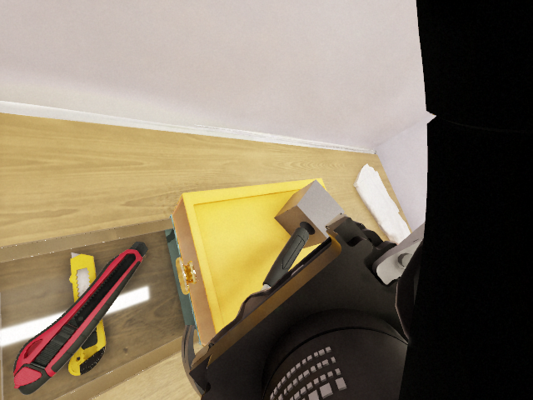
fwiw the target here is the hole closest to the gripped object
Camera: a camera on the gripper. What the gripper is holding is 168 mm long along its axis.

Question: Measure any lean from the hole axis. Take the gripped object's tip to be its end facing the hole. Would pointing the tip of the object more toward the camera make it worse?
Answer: No
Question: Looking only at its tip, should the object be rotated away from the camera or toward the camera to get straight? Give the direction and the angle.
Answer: Toward the camera, 7°
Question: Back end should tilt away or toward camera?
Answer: away
